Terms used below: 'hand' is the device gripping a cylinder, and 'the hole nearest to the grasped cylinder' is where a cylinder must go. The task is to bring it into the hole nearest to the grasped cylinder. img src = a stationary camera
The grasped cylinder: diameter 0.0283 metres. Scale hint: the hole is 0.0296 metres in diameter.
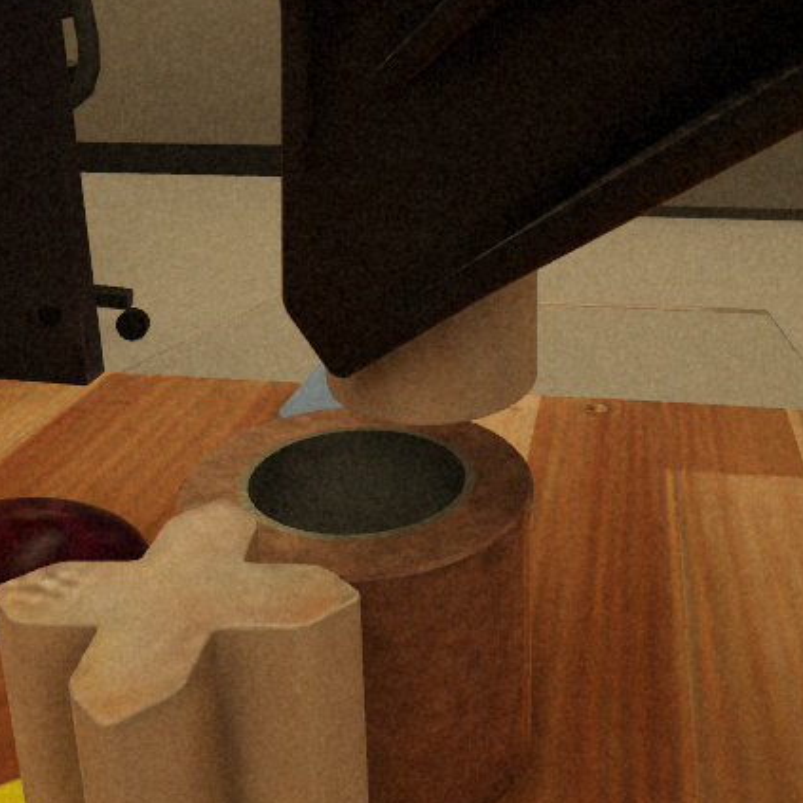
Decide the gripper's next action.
Tilt the cylinder's top 4° further from the camera, pivoting on its bottom. Move the cylinder 10.6 mm to the left and 1.2 mm nearer to the camera. Then push it straight in.
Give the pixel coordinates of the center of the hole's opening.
[357, 477]
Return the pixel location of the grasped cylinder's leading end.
[432, 375]
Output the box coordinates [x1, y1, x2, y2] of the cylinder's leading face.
[327, 332, 537, 427]
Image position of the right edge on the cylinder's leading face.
[536, 369]
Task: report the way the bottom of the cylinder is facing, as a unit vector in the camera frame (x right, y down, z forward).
[0.03, 0.93, 0.36]
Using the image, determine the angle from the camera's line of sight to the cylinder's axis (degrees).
64
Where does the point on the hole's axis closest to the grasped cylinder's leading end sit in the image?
[353, 381]
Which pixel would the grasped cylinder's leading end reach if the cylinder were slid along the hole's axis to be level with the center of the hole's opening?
[433, 469]
